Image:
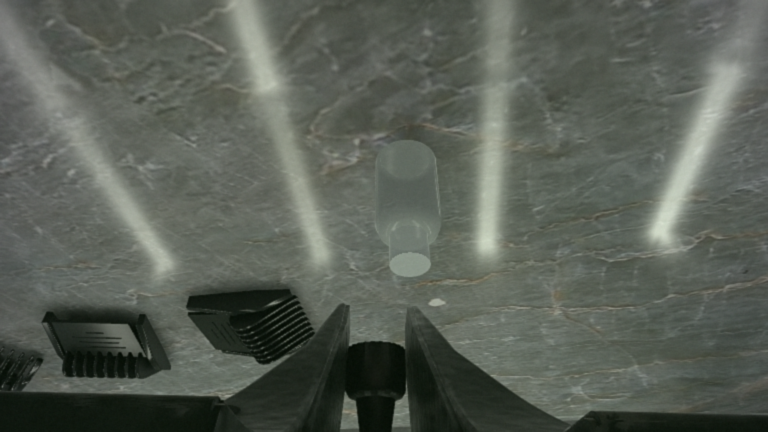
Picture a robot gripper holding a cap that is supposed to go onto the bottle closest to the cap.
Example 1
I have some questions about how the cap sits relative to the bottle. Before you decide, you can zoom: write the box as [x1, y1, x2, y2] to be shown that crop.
[270, 162, 540, 432]
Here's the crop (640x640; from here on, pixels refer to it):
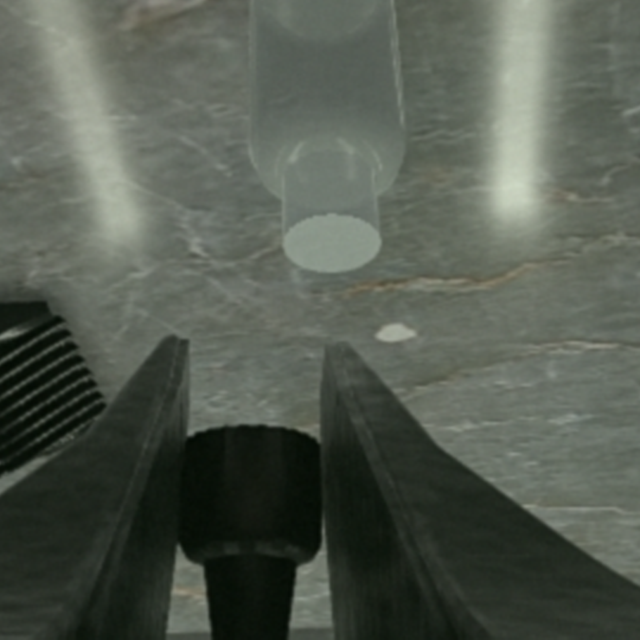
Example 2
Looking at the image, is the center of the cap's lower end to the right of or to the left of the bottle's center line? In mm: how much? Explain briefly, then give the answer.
Leading end at x=251, y=444, bottle at x=331, y=244
Gap along the axis ≈ 23.4 mm
Pushed straight on, it lands at x=252, y=269
Its miss has a component of 79.2 px to the left
Scale that way ≈ 8.31 px/mm
Offset = 79.2 / 8.31 = 9.5 mm
So: 9.5 mm left
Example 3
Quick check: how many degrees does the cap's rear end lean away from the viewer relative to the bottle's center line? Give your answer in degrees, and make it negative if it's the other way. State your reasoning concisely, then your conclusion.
Leading end at x=251, y=444
10 mm back along its center line: x=250, y=538
If it were straight, that would be at x=250, y=532
The difference has a component of 7.8 px away from the viewer
At about 4.04 px/mm, that's 7.8 / 4.04 = 1.9 mm
Its rear end leans asin(1.9 / 10) = 11° that way, so its leading end points toward the viewer
So: 11
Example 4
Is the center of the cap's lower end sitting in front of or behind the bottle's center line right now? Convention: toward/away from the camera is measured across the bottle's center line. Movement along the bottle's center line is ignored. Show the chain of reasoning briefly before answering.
Leading end at x=251, y=444, bottle at x=331, y=244
Gap along the axis ≈ 23.4 mm
Pushed straight on, it lands at x=252, y=269
Its miss has a component of 24.5 px away from the viewer
Scale that way ≈ 4.87 px/mm
Offset = 24.5 / 4.87 = 5.0 mm
So: Behind
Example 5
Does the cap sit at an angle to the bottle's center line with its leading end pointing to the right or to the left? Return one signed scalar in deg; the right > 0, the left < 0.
0
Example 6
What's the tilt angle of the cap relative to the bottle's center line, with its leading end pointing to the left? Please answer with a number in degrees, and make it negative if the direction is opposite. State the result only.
0
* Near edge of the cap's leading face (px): x=248, y=423
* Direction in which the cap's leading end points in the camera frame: [0.00, -0.86, 0.50]
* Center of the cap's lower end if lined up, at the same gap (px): x=338, y=421
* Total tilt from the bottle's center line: 11 degrees
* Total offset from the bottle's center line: 10.8 mm
